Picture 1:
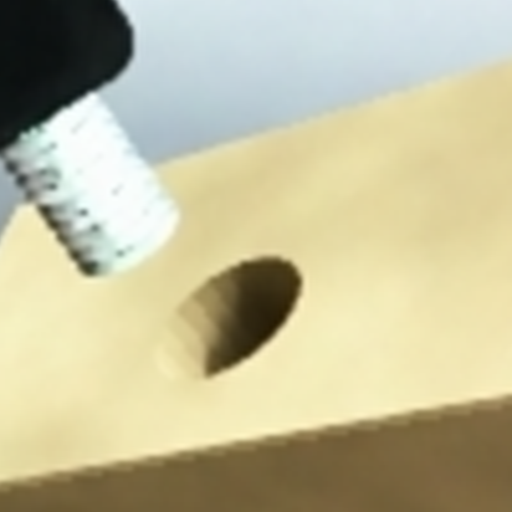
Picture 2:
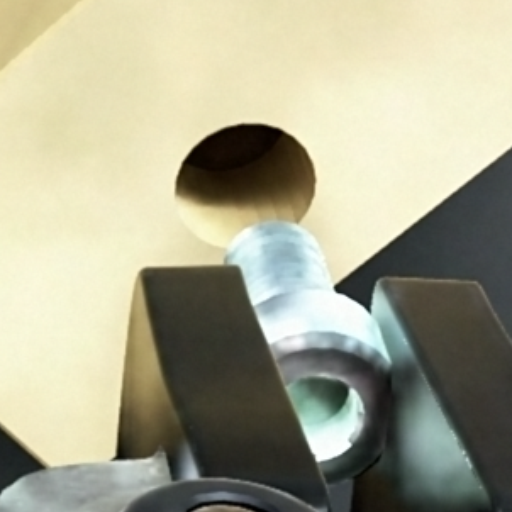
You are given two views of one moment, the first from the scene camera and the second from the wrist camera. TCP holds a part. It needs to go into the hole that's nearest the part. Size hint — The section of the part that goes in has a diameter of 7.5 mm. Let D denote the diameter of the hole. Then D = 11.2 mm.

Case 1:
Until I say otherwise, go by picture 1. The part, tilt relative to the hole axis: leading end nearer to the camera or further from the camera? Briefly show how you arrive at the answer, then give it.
Leading end at x=127, y=238
10 mm back along its center line: x=43, y=120
If it were straight, that would be at x=35, y=129
The difference has a component of 2.3 px further from the camera
At about 6.21 px/mm, that's 2.3 / 6.21 = 0.4 mm
Its tail end leans asin(0.4 / 10) = 2° that way, so its leading end points nearer to the camera
Answer: nearer
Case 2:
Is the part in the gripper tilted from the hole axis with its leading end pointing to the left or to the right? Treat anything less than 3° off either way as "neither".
left
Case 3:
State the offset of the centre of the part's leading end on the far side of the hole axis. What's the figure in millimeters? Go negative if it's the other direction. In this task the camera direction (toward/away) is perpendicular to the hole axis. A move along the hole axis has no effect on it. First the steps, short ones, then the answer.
Picture 1: leading end at x=127, y=238, hole at x=227, y=317
Picture 2: leading end at x=272, y=266, hole at x=245, y=187
Let g be the gap along the axis, d the offset away from picture 1's camera, and s the offset to the right in picture 1
s ≈ -1.7 mm
In picture 1 it looks 7.8 mm out along the axis: 0.87 g + 0.5 d = 7.8
In picture 2 it looks 0.3 mm across the axis (right is positive): -0.93 d + 0.37 s = 0.3
Solving: g = 9.5 mm, d = -1.0 mm
Answer: -1.0
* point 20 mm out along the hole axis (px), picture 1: x=49, y=103
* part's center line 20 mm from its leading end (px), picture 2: x=307, y=390
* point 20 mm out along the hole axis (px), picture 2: x=283, y=316
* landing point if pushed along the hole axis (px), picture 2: x=254, y=206
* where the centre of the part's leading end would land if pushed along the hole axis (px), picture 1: x=211, y=339
